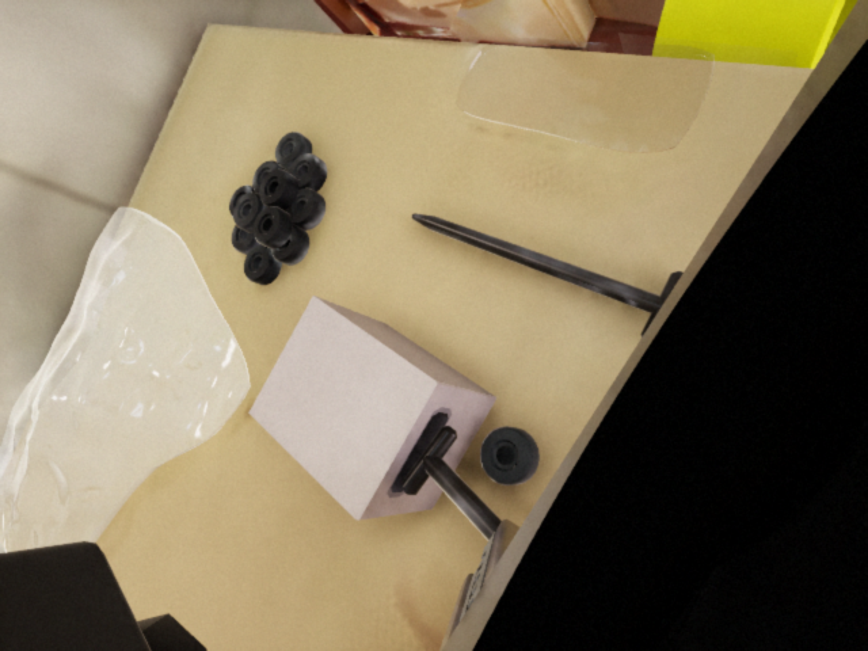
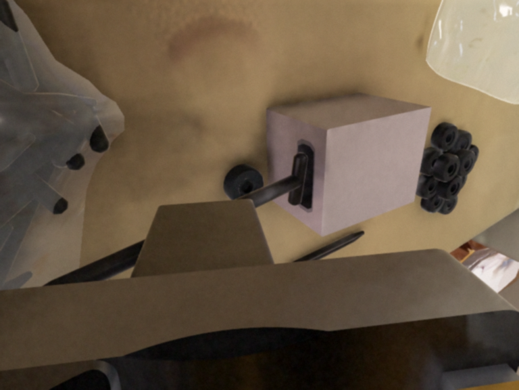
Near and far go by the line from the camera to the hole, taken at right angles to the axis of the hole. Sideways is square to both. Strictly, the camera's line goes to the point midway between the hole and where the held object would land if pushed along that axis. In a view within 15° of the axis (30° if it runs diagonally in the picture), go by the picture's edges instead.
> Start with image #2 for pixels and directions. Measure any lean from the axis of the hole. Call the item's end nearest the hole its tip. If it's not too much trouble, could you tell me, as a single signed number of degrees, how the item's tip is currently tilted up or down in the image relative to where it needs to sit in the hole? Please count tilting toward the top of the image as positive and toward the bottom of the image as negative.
+6°

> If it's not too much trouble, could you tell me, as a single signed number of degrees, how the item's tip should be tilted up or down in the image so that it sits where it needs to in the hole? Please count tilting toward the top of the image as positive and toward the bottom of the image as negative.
-6°

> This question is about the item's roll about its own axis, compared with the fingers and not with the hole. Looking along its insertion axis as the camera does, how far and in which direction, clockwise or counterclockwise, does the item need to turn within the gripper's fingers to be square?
It needs to turn 10° counterclockwise in the fingers.

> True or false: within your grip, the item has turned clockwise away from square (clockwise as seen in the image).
True

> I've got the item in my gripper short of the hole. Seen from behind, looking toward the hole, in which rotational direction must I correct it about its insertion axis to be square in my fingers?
Counter-clockwise

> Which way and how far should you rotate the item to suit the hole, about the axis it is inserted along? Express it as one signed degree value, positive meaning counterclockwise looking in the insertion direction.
+7°

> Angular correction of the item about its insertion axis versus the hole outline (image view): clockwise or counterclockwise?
counterclockwise

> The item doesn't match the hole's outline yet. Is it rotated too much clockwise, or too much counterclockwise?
It's rotated too much clockwise.

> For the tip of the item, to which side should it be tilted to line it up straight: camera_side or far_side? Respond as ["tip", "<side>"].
["tip", "camera_side"]

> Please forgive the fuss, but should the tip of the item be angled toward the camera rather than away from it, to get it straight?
Yes
